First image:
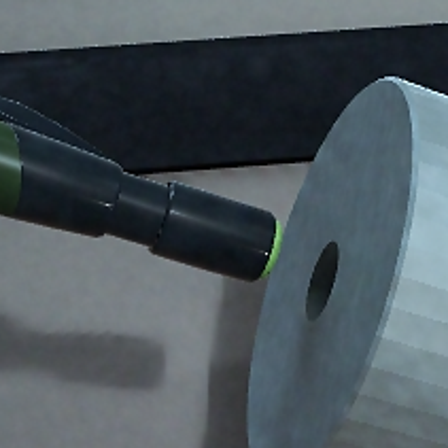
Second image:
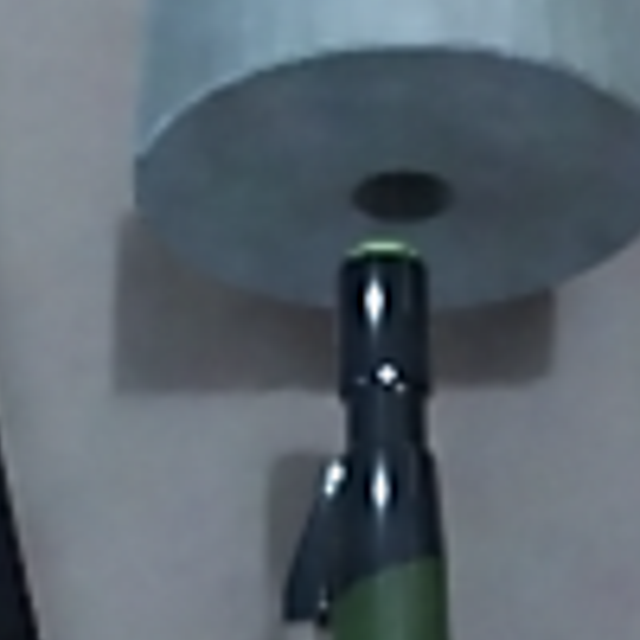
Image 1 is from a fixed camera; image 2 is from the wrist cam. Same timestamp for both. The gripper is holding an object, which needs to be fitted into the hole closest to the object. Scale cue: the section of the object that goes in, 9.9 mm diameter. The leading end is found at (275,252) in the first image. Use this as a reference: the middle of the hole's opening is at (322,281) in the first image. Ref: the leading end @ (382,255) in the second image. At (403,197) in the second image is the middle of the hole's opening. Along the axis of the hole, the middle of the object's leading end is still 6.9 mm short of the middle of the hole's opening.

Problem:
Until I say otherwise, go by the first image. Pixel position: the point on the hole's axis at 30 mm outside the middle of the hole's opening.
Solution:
(101,214)
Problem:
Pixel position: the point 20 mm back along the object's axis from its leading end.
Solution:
(128,207)
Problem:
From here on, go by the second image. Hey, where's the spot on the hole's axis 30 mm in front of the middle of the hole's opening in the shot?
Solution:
(410,465)
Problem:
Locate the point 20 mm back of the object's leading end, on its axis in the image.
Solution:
(386,436)
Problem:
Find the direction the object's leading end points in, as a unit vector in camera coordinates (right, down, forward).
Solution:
[-0.02, -0.95, 0.32]
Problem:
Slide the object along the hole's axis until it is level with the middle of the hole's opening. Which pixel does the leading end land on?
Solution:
(380,197)
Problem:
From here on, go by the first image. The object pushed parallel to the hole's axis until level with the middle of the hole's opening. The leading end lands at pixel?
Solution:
(323,266)
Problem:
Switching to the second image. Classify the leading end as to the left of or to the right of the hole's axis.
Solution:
left
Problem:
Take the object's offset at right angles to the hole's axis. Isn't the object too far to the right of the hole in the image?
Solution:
No
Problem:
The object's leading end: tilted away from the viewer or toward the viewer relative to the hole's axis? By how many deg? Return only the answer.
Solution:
0.2 degrees away
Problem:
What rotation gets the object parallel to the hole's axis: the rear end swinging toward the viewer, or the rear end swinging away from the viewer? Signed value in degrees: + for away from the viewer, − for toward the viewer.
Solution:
+0.2
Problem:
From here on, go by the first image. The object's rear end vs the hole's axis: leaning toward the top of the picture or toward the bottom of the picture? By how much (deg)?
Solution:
0.0 degrees
